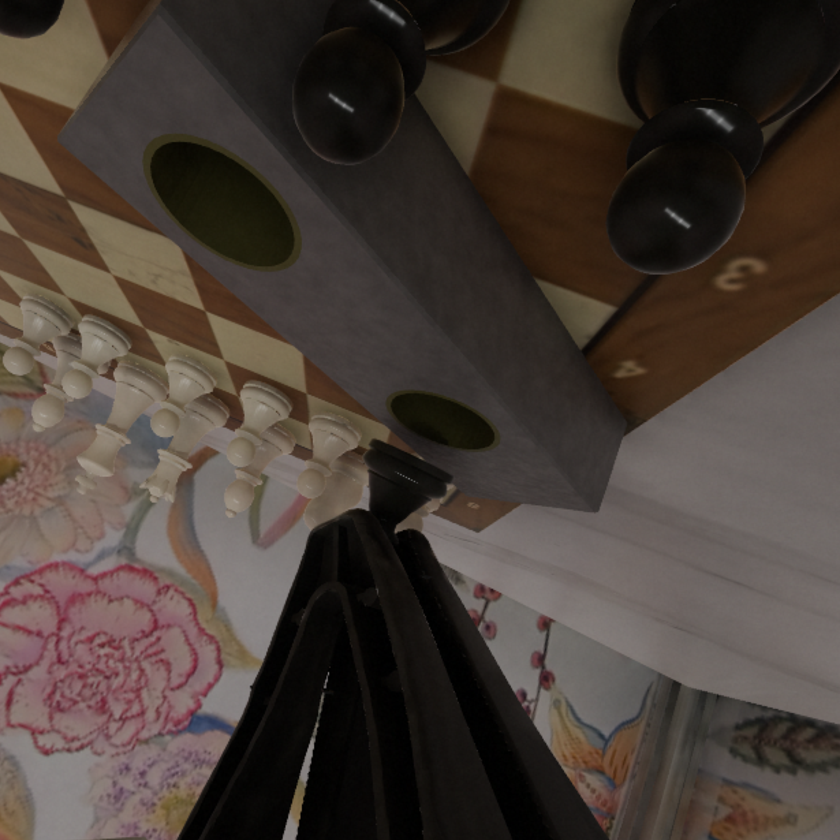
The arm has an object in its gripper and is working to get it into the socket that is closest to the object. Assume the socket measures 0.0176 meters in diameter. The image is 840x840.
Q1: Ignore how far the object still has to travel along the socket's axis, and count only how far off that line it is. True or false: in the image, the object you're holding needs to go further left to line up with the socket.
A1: False

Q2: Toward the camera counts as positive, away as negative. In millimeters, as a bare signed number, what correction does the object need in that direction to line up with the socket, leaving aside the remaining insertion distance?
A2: 6.5

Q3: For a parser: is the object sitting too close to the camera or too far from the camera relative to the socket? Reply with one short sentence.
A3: It is too far from the camera.

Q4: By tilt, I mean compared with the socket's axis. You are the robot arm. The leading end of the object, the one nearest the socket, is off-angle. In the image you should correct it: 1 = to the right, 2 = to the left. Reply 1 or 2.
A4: 2

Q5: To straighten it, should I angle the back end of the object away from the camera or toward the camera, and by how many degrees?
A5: Toward the camera, 18 degrees
